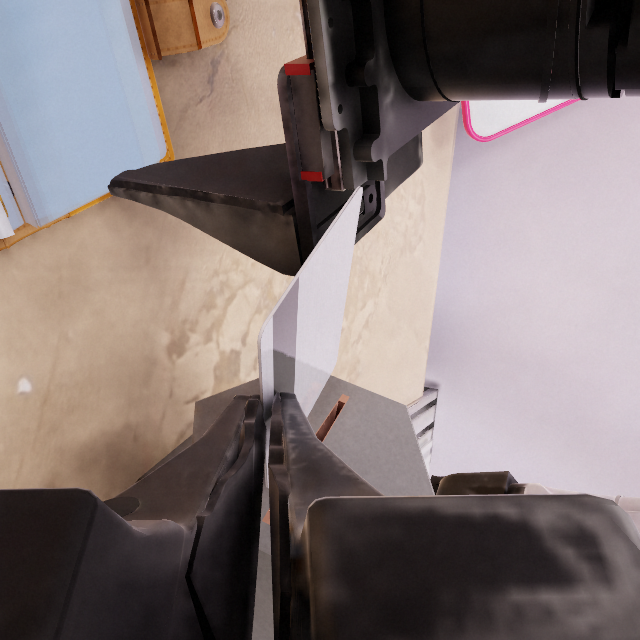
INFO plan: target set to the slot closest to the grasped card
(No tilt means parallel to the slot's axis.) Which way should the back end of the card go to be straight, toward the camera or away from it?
Away from the camera, by 16°.
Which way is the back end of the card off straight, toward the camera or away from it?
Toward the camera, by 16°.
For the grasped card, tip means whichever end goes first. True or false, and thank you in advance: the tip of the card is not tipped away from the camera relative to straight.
False
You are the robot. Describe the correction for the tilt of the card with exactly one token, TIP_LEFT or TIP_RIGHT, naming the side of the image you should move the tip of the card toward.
TIP_LEFT
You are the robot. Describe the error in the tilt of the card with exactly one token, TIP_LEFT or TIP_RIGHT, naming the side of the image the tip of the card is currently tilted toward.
TIP_RIGHT
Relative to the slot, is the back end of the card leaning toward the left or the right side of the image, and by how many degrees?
Toward the left side, 2 degrees
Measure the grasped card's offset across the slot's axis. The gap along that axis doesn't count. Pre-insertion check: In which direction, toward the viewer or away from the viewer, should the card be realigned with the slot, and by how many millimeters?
Toward the viewer, 4.9 mm
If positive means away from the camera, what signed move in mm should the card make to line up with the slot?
-4.9 mm
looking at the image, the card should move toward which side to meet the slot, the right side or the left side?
the right side
